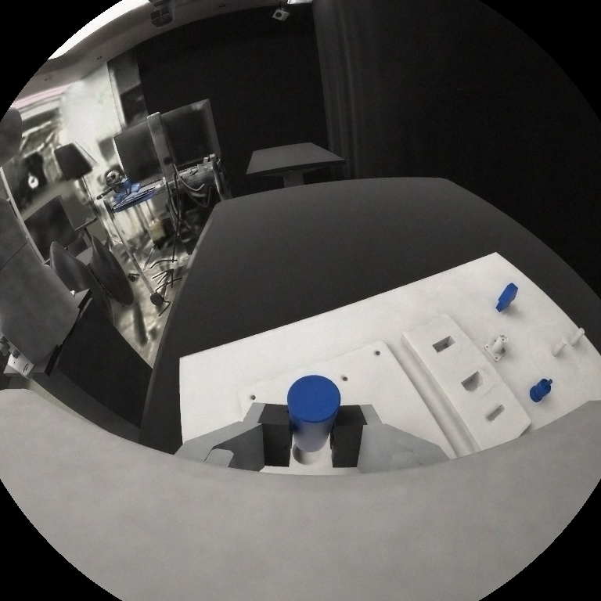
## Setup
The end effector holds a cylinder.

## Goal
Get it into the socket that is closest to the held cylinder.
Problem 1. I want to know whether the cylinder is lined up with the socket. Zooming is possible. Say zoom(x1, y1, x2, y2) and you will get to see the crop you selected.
zoom(250, 390, 350, 490)
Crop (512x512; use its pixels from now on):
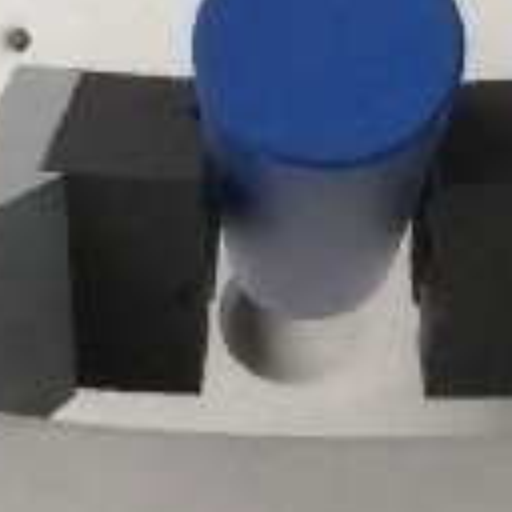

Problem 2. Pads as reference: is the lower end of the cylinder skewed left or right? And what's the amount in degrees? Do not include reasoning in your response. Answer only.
0 degrees

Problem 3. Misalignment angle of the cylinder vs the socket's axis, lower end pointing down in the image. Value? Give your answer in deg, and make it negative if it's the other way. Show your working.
Lower end at (310, 241)
30 mm back along its center line: (320, 142)
If it were straight, that would be at (275, 141)
The difference has a component of 2.6 px down in the image
At about 13.11 px/mm, that's 2.6 / 13.11 = 0.2 mm
Its tail end leans asin(0.2 / 30) = 0° that way
Final answer: 0

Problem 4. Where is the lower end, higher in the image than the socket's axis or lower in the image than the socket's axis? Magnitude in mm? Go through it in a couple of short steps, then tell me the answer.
Lower end at (310, 241), socket at (294, 313)
Gap along the axis ≈ 27.7 mm
Pushed straight in, it lands at (331, 297)
Its miss has a component of 14.2 px up in the image
Scale that way ≈ 8.35 px/mm
Offset = 14.2 / 8.35 = 1.7 mm
Final answer: 1.7 mm higher

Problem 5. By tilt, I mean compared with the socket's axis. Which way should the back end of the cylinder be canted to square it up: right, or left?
It should be canted left.

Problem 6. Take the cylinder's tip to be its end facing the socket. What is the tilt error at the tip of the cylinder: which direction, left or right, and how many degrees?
Left, 6°
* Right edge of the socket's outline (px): (370, 309)
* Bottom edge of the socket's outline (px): (294, 383)
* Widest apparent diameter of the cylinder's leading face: 172 px
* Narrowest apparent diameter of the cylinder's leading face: 157 px
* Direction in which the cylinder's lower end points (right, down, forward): [0.01, 0.72, 0.69]
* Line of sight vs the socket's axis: 12 degrees
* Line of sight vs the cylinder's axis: 14 degrees
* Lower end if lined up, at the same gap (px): (265, 260)
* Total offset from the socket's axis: 4.5 mm
